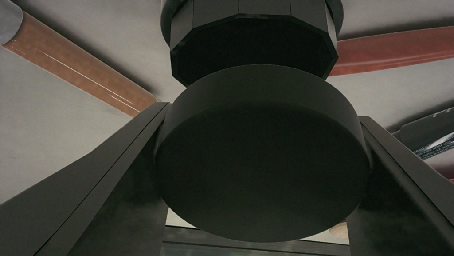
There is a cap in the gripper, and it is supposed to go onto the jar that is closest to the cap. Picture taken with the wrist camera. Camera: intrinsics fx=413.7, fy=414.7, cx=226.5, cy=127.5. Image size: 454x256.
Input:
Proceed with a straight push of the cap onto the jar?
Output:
Not yet. Tilt the cap's rear end 2° right and 23° to the far side, pivoting on its leading end. Shift the cap 1.0 mm left and 5.5 mm to the near side. Then push it straight on.
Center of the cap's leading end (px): (260, 144)
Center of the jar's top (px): (252, 67)
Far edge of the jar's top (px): (254, 104)
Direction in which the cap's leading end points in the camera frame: [0.07, -0.69, 0.72]
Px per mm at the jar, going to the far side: 2.1
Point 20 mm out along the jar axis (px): (255, 142)
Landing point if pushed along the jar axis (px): (257, 78)
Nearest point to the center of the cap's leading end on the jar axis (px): (255, 135)
